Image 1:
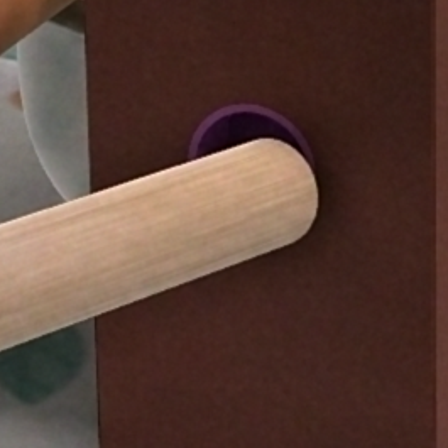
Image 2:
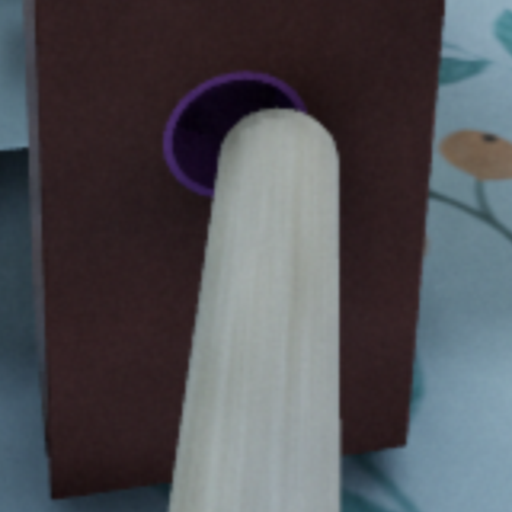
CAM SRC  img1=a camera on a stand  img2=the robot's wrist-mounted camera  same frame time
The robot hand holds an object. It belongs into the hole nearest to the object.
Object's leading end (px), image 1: [275, 191]
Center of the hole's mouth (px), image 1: [251, 168]
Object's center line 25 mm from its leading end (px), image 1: [184, 223]
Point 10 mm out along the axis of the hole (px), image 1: [229, 189]
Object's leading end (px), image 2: [278, 159]
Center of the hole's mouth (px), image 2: [236, 136]
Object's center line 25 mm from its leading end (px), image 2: [272, 257]
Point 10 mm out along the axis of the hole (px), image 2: [250, 177]
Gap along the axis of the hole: 4 mm
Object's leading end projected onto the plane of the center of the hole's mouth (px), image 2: [273, 143]
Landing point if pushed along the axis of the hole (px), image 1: [283, 182]
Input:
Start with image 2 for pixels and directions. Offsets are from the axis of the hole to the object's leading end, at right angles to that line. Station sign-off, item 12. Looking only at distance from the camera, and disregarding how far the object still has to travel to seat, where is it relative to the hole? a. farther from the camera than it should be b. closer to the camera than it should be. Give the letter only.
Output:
a
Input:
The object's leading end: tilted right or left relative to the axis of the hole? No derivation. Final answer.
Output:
Right
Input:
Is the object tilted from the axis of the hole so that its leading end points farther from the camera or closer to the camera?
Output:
Farther
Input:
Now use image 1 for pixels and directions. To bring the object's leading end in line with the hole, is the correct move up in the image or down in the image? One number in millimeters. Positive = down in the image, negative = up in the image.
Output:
-2
